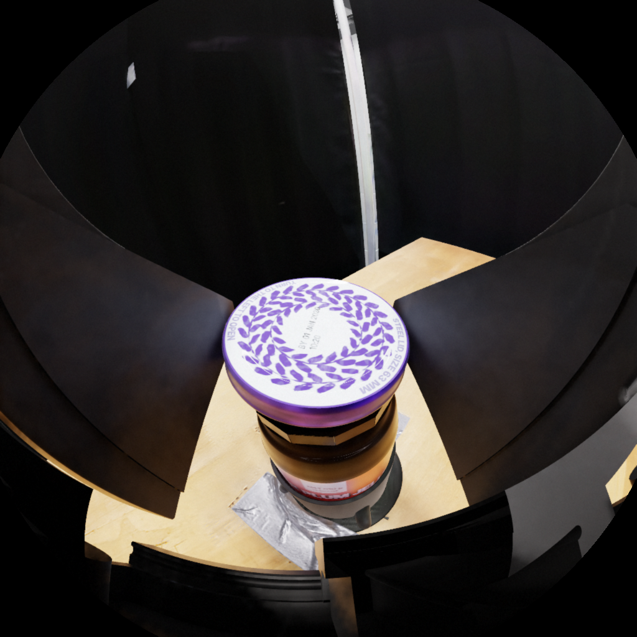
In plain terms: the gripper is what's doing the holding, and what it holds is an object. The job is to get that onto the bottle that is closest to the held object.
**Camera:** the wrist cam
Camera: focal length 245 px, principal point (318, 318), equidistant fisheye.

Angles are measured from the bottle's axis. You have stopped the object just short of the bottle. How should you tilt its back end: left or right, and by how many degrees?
Left, 8°
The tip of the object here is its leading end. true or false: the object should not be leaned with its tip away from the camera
true
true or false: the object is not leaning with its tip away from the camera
false
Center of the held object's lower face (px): (315, 344)
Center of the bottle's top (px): (320, 371)
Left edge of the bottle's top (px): (248, 381)
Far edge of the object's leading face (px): (307, 293)
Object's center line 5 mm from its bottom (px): (316, 334)
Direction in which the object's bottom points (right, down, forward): [-0.03, 0.77, 0.64]
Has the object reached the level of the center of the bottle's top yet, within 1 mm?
No
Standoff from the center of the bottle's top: 14.9 mm
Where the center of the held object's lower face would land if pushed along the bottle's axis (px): (320, 371)
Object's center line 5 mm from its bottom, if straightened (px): (313, 333)
